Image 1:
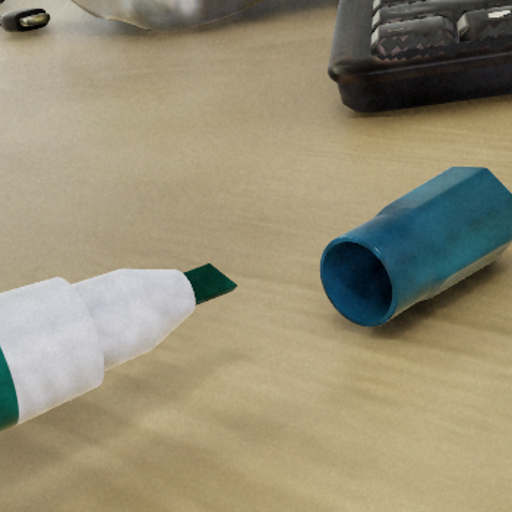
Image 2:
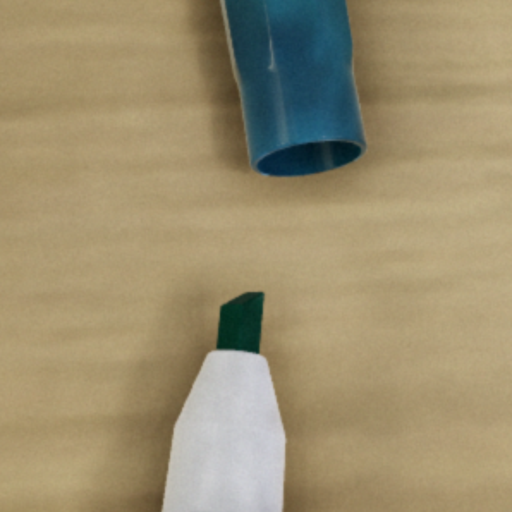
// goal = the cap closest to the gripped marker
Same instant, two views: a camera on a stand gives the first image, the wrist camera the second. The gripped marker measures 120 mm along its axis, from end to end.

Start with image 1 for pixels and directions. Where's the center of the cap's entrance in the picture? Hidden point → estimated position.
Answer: (356, 282)
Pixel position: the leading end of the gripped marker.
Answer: (230, 280)
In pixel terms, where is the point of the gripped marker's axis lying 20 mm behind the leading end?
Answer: (108, 327)
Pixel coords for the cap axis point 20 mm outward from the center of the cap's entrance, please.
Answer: (268, 335)
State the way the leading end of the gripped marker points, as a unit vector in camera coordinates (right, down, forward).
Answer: [0.81, -0.33, 0.47]
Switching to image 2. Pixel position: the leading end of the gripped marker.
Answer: (248, 288)
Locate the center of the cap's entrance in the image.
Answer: (309, 158)
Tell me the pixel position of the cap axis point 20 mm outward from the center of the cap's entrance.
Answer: (337, 325)
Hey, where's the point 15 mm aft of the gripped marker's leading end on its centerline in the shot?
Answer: (234, 429)
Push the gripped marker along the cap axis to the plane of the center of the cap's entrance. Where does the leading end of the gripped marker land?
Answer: (229, 155)
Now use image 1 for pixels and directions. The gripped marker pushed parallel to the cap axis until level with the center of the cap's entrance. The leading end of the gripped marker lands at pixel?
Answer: (300, 243)
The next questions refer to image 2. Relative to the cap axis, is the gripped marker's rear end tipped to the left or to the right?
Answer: Left
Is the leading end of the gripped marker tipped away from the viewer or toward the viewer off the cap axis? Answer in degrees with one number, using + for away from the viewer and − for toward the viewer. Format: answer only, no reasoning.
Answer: 1.7
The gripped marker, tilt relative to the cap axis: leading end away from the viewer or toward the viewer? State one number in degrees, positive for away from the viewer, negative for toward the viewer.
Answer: 1.7
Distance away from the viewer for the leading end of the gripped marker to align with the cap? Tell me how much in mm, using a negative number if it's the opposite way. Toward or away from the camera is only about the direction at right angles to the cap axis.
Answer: 6.3
